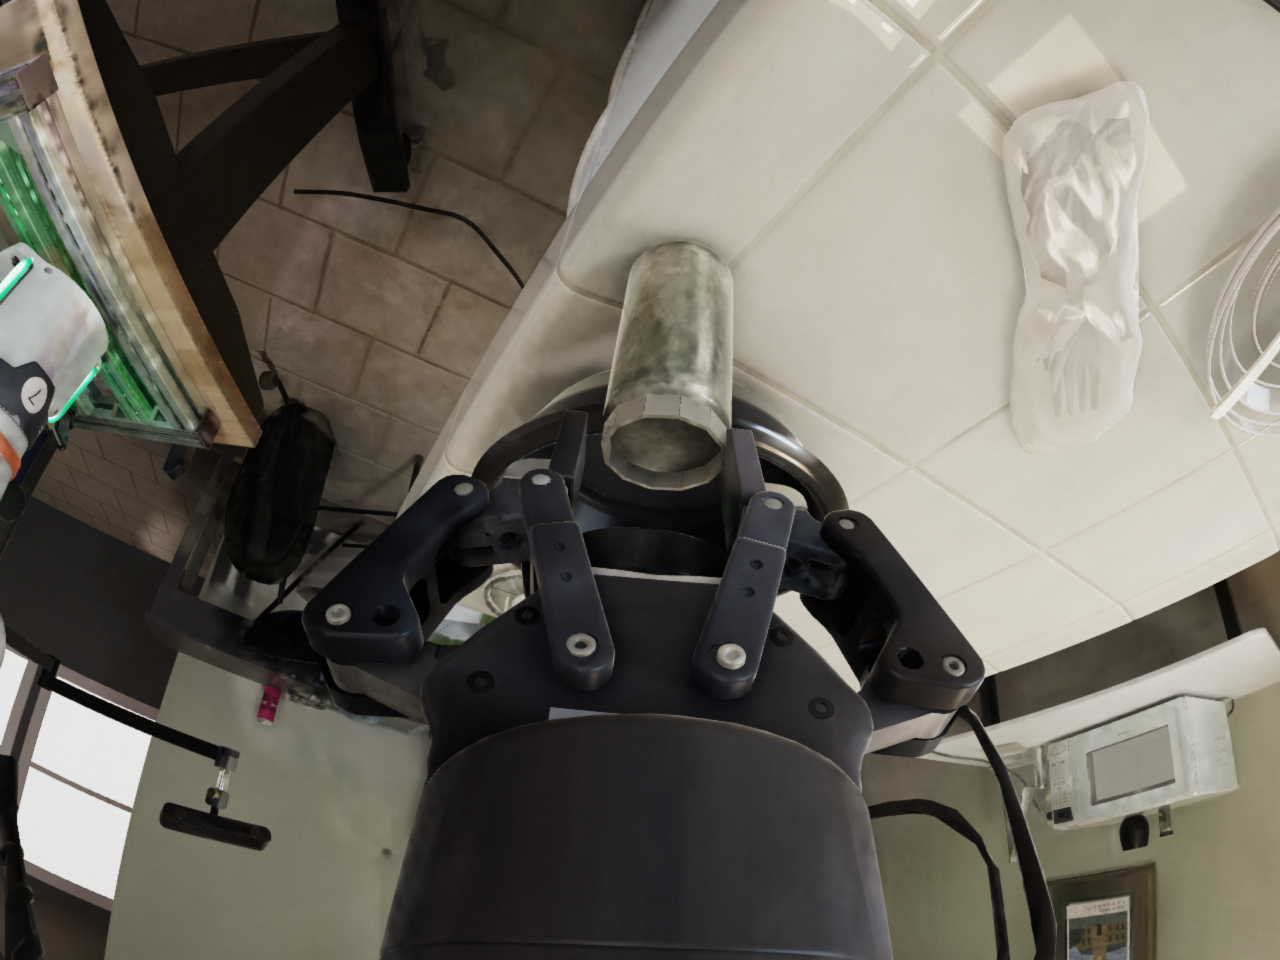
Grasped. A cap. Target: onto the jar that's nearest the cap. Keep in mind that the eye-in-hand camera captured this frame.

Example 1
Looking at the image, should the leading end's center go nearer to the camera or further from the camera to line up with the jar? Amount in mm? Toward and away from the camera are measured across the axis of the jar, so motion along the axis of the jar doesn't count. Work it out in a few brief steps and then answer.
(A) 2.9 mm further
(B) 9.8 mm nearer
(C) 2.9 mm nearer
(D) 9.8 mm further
Leading end at (647, 558), jar at (663, 455)
Gap along the axis ≈ 37.1 mm
Pushed straight on, it lands at (659, 449)
Its miss has a component of 5.8 px nearer to the camera
Scale that way ≈ 1.99 px/mm
Offset = 5.8 / 1.99 = 2.9 mm
Final answer: A

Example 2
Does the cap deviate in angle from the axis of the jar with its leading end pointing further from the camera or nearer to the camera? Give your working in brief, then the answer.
Leading end at (647, 558)
10 mm back along its center line: (643, 593)
If it were straight, that would be at (644, 591)
The difference has a component of 2.4 px further from the camera
At about 1.58 px/mm, that's 2.4 / 1.58 = 1.5 mm
Its tail end leans asin(1.5 / 10) = 9° that way, so its leading end points nearer to the camera
Final answer: nearer
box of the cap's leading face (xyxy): [566, 526, 729, 583]
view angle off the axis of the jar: 53°
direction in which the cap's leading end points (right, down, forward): [0.10, -0.89, 0.43]
